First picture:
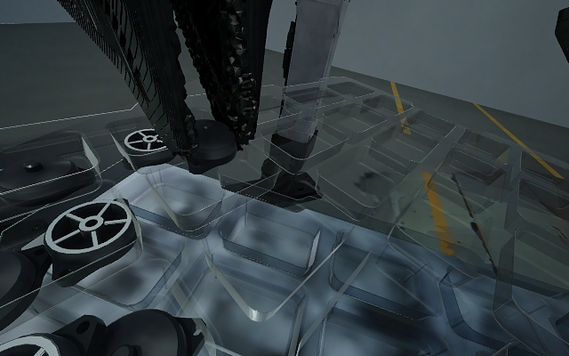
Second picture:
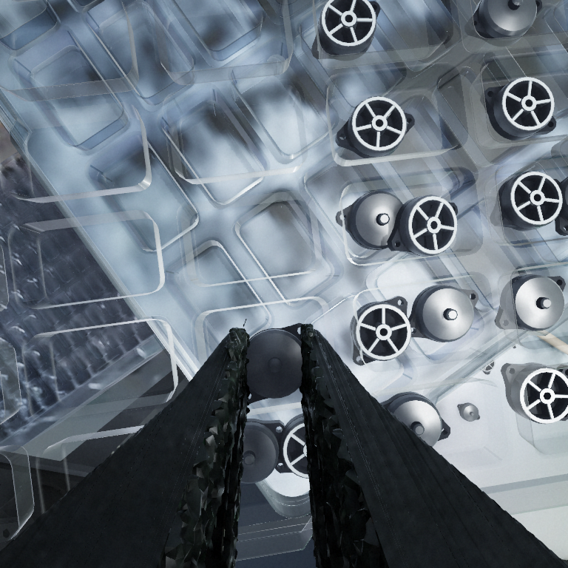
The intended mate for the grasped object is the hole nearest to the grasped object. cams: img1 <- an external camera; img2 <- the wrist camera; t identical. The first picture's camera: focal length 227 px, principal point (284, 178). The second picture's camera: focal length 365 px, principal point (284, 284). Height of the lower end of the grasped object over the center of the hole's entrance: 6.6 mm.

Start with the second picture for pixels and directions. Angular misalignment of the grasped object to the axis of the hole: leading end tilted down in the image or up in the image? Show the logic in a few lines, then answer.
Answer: Leading end at (274, 361)
10 mm back along its center line: (275, 366)
If it were straight, that would be at (275, 369)
The difference has a component of 3.2 px up in the image
At about 3.9 px/mm, that's 3.2 / 3.9 = 0.8 mm
Its back end leans asin(0.8 / 10) = 5° that way, so its leading end points down in the image
So: Down

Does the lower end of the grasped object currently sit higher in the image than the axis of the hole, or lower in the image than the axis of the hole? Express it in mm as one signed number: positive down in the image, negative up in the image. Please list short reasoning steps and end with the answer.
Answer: Leading end at (274, 361), hole at (266, 346)
Gap along the axis ≈ 6.6 mm
Pushed straight in, it lands at (274, 357)
Its miss has a component of 11.5 px down in the image
Scale that way ≈ 3.32 px/mm
Offset = 11.5 / 3.32 = 3.5 mm
So: 3.5
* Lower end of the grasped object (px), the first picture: (208, 148)
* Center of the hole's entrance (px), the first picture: (219, 167)
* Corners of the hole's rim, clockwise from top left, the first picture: (138, 168), (243, 136), (287, 167), (179, 219)
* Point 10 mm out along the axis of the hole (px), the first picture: (219, 143)
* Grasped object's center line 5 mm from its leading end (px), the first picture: (208, 135)
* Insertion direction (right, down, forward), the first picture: [-0.17, 0.77, 0.62]
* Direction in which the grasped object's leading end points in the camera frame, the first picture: [-0.22, 0.72, 0.66]
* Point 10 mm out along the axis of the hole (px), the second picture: (265, 351)
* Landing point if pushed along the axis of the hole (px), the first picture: (208, 164)
